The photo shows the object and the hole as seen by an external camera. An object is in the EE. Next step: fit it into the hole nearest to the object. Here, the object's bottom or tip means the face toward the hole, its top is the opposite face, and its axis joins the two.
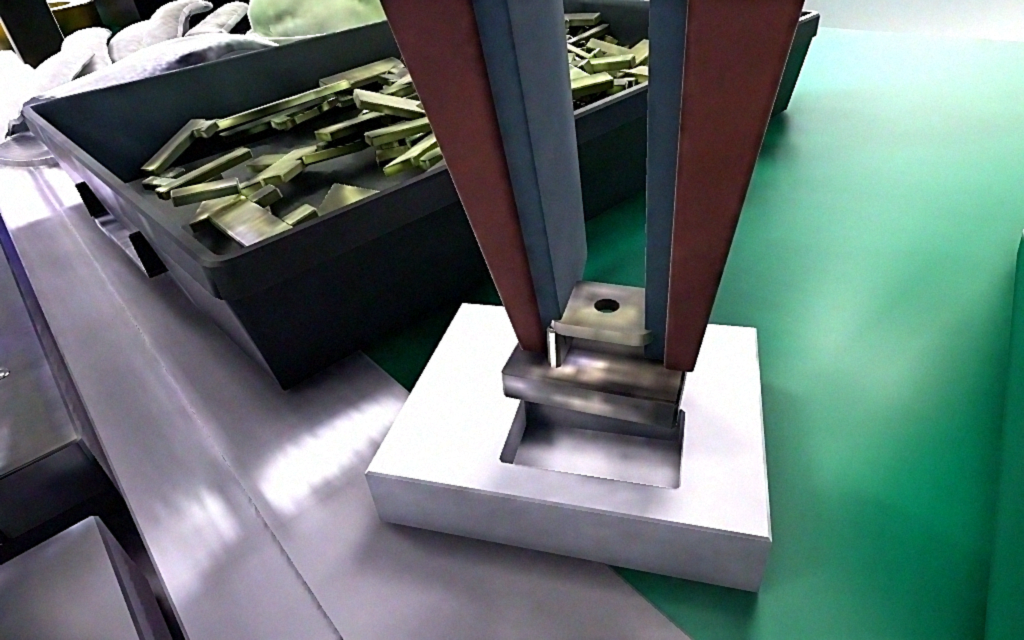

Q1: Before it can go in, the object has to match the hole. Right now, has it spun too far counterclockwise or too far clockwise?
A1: clockwise
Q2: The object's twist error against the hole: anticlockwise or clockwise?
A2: The twist error is clockwise.
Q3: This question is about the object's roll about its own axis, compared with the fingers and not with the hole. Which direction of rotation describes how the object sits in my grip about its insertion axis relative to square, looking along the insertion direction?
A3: Clockwise
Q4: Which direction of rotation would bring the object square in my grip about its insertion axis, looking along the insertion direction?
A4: Counterclockwise
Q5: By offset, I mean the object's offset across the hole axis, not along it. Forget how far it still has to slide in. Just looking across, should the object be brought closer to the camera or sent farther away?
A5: closer
